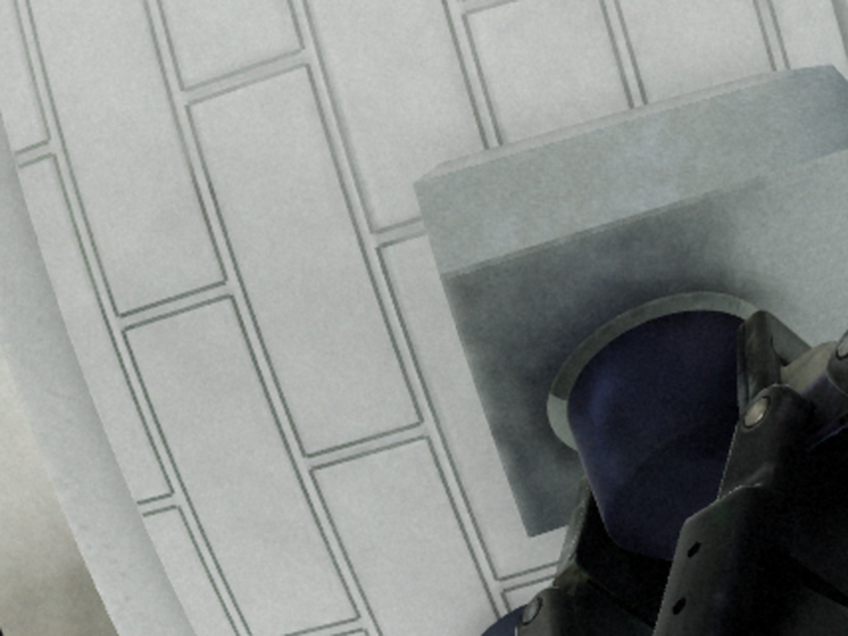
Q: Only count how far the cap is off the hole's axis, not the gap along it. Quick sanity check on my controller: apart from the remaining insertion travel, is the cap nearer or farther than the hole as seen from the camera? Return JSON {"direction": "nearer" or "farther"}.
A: {"direction": "farther"}

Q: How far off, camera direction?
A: 1.1 mm too far from the camera.

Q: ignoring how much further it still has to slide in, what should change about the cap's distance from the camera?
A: make it closer

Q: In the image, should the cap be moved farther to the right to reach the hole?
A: No

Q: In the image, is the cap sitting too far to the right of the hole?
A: Yes

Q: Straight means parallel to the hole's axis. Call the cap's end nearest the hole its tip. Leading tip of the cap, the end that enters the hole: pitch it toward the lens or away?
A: Toward the lens

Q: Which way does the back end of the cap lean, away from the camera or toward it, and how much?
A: Toward the camera, 3 degrees.

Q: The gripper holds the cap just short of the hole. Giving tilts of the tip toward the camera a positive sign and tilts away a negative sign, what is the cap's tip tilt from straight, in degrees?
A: -3°
